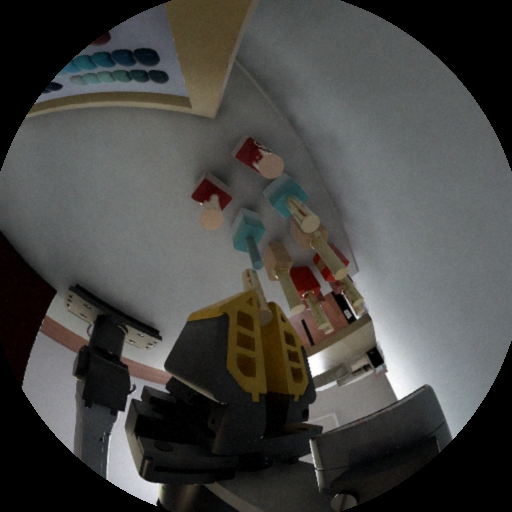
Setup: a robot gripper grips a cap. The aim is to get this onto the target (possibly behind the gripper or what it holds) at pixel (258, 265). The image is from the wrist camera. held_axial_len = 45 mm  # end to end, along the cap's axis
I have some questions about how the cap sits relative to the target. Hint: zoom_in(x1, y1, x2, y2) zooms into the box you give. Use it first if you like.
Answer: zoom_in(200, 230, 300, 330)
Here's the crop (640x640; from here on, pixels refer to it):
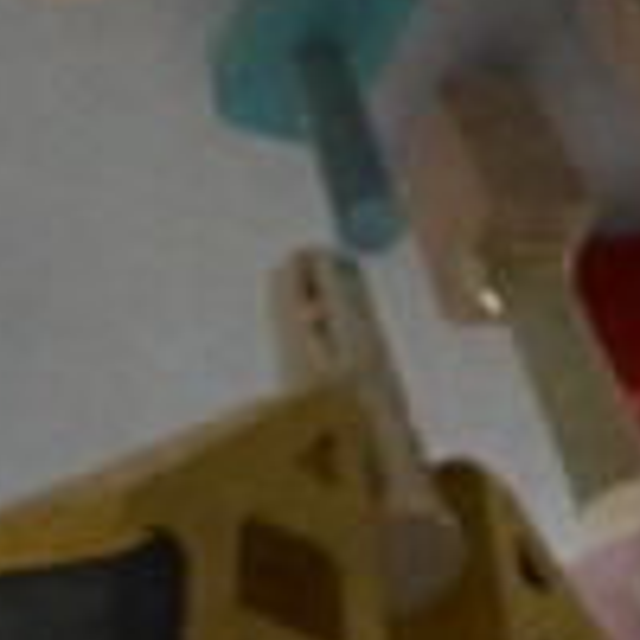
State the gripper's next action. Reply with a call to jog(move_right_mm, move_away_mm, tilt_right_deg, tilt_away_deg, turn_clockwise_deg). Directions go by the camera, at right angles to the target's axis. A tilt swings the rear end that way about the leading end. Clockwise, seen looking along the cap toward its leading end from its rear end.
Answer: jog(8.8, -2.0, 0, 8, 0)
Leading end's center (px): [314, 289]
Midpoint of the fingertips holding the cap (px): [383, 428]
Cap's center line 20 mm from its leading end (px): [342, 396]
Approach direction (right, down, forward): [-0.20, -0.61, 0.77]
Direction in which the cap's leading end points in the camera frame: [-0.18, -0.49, 0.85]
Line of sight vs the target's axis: 43°
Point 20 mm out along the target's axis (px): [409, 343]
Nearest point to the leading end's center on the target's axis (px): [381, 258]
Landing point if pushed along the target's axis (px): [307, 258]
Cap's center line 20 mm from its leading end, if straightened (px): [347, 414]
